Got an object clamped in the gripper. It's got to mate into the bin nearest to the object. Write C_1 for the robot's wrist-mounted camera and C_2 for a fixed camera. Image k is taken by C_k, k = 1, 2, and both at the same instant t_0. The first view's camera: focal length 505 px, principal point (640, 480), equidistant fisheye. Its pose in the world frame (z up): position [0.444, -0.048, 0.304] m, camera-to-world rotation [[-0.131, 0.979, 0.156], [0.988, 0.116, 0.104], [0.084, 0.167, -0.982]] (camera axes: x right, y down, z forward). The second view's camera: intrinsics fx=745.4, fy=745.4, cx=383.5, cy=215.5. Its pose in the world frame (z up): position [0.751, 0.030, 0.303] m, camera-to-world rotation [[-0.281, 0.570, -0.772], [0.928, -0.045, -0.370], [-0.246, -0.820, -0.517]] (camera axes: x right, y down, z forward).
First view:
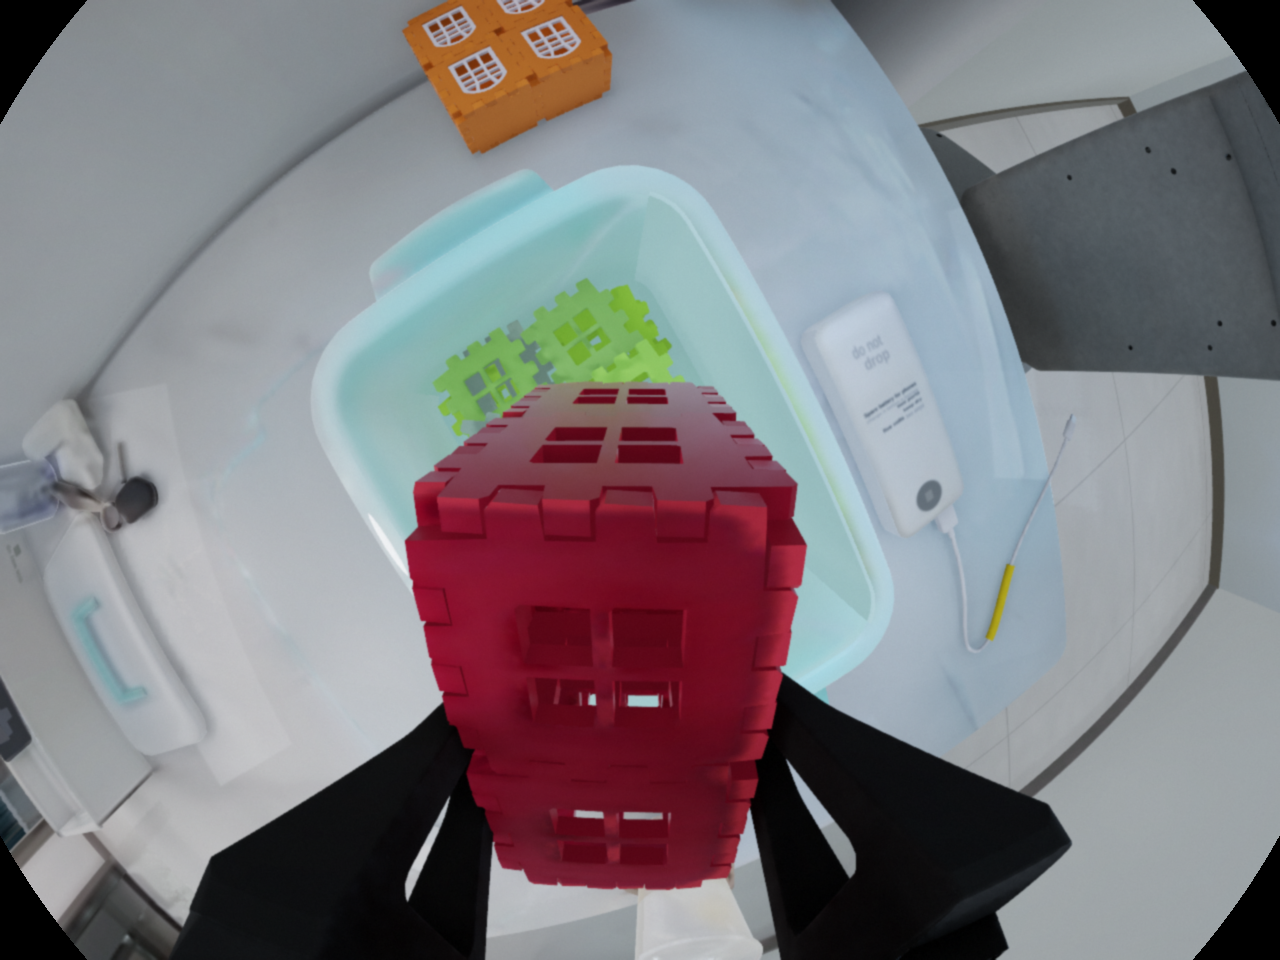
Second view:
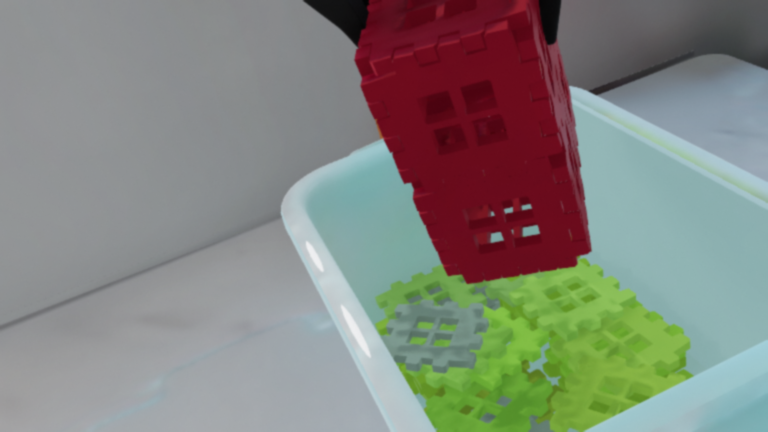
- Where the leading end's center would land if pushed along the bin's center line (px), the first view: (623, 517)
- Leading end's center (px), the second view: (517, 186)
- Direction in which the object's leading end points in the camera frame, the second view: [0.35, 0.70, 0.62]
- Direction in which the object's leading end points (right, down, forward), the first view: [0.01, -0.33, 0.94]
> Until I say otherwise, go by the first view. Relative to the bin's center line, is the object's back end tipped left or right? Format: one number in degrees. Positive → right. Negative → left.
-5.1
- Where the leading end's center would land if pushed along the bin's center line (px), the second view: (523, 218)
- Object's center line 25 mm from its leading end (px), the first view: (623, 565)
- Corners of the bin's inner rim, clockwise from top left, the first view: (309, 380), (658, 165), (890, 627), (593, 790)
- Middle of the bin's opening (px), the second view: (520, 219)
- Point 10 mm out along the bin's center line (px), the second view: (516, 199)
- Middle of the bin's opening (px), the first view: (619, 518)
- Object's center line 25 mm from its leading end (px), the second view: (502, 140)
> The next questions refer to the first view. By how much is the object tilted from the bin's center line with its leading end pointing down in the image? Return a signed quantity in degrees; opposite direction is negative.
-9.6
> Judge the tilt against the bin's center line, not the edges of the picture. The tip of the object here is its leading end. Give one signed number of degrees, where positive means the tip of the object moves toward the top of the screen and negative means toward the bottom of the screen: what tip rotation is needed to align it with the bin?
-9.6
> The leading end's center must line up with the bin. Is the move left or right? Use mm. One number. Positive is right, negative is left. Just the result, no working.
-1.5
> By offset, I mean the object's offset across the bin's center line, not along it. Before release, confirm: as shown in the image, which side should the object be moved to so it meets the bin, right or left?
Left
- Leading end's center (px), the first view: (626, 529)
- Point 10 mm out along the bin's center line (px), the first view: (620, 525)
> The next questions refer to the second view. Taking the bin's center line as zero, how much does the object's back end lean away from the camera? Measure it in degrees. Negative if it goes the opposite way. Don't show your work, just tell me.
-9.0
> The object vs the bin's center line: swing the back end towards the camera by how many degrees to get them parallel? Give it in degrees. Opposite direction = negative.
-9.0
